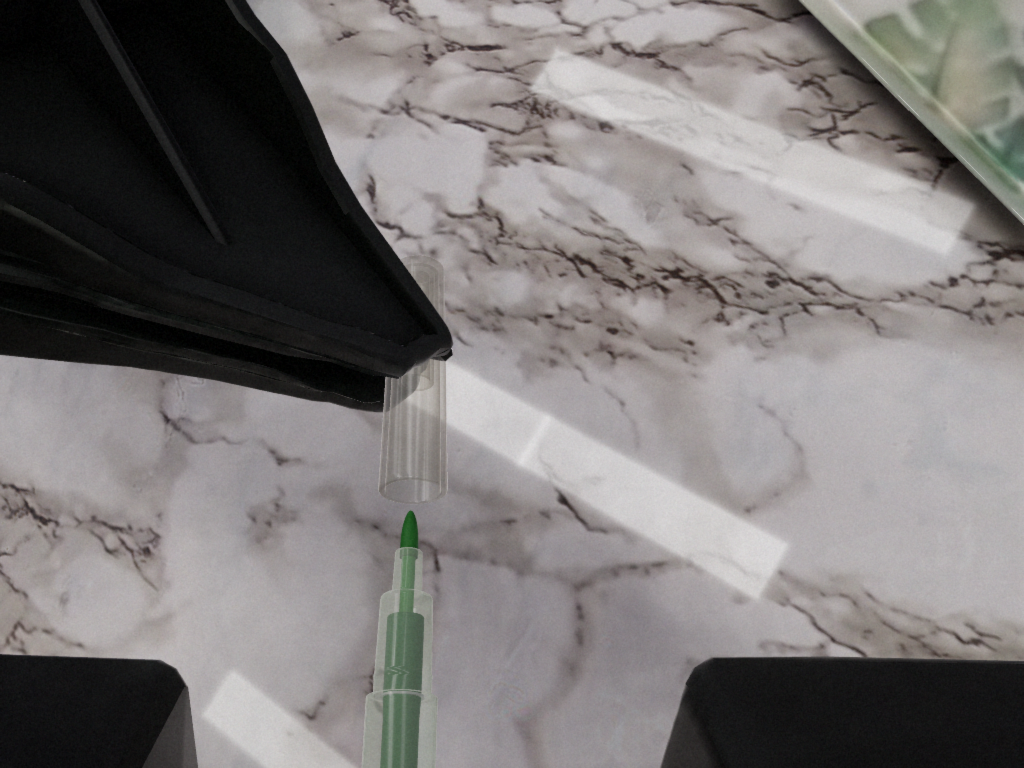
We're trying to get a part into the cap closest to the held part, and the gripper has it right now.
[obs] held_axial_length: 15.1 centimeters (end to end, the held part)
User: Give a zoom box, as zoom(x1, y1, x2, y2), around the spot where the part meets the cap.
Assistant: zoom(250, 430, 510, 690)
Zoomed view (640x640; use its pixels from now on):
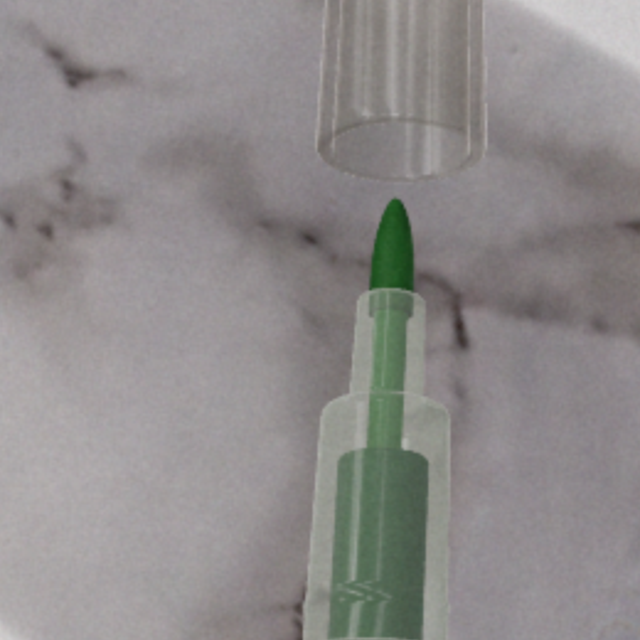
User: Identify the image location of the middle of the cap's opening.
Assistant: (401, 151)
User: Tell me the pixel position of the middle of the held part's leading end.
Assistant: (396, 198)
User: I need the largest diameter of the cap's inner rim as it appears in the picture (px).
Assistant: 138
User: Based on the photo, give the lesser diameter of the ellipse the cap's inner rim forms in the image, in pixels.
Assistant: 53
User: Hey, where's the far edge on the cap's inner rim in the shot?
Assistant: (400, 177)
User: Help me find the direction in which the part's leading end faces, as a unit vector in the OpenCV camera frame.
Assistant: [0.00, -0.88, 0.48]
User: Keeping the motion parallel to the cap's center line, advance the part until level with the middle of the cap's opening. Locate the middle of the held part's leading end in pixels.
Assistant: (397, 130)
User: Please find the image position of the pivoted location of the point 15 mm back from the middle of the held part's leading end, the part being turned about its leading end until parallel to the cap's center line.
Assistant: (390, 443)
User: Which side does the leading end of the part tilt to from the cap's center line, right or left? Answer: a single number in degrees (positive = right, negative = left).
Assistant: +1.3
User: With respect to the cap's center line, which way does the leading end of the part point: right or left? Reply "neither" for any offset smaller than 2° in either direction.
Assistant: neither
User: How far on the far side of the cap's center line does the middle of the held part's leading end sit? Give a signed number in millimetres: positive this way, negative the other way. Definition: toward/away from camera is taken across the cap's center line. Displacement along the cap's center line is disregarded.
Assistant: -3.2
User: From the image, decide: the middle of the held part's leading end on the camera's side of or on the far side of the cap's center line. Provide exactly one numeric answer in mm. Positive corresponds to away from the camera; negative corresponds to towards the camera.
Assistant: -3.2
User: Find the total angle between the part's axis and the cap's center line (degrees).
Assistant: 1.3
